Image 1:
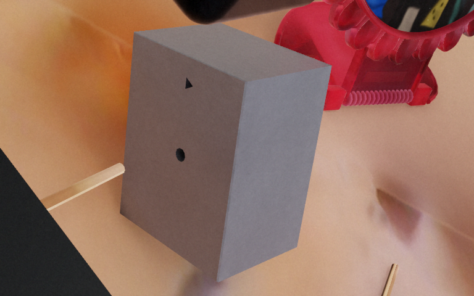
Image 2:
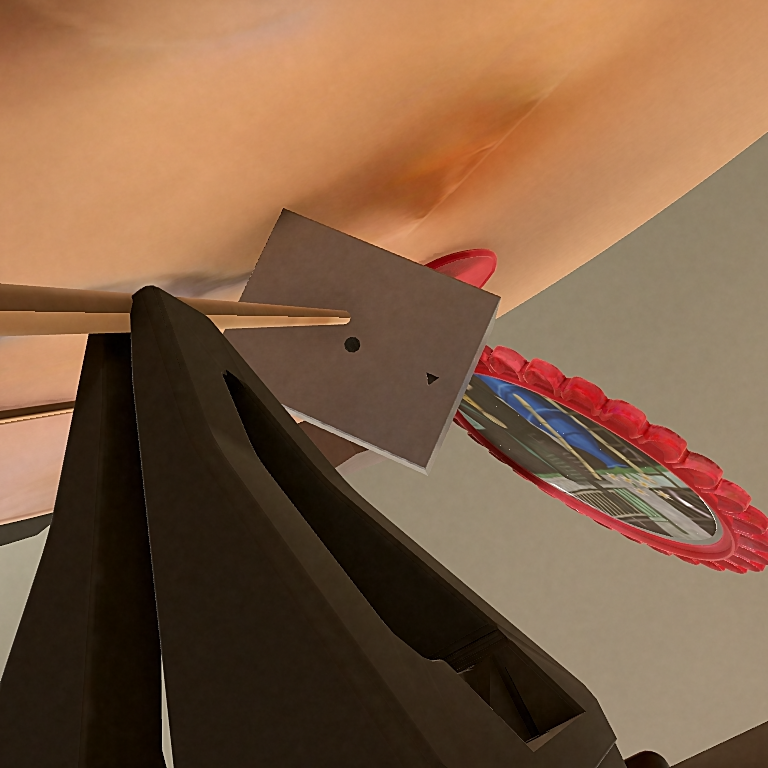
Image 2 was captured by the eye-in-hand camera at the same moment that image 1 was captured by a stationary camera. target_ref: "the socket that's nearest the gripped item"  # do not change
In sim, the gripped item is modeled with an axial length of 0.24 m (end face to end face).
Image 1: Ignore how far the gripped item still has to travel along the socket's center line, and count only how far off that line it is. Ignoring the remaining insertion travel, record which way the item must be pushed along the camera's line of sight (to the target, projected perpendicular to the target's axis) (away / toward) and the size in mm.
Toward, 3 mm
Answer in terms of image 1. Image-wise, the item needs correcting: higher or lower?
Lower
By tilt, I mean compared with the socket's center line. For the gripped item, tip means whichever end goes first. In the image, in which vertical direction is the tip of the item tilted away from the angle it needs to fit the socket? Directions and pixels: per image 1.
Up
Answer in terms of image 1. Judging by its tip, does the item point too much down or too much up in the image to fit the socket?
up
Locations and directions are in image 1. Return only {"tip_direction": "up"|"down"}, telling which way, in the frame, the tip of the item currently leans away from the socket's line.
{"tip_direction": "up"}
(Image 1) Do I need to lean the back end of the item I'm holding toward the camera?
No.
